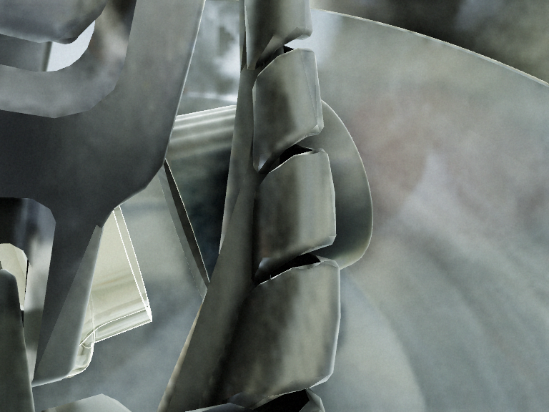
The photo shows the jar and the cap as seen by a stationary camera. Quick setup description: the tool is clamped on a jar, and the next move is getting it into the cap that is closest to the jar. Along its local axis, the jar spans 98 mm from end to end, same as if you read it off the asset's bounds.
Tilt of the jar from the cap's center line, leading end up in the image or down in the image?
down
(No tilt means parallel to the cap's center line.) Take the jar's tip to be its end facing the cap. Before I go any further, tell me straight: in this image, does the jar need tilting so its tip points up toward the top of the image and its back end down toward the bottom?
Yes
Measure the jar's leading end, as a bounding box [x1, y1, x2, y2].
[99, 154, 152, 321]
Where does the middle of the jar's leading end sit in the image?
(126, 238)
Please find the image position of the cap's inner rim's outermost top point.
(151, 138)
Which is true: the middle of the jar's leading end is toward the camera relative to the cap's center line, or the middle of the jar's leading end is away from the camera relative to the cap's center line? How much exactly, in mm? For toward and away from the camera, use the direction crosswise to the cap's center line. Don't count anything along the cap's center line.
Hard to tell from this view: probably between 12.0 mm toward and 1.0 mm away. A closer look or another angle would help.
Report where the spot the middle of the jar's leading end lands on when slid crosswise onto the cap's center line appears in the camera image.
(130, 245)
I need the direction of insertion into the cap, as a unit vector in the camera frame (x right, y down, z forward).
[0.90, -0.32, 0.30]
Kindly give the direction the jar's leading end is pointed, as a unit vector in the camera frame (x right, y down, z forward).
[0.91, -0.28, 0.31]
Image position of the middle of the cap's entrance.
(182, 228)
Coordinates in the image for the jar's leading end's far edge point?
(130, 237)
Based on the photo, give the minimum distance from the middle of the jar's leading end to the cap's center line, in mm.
2.7 mm
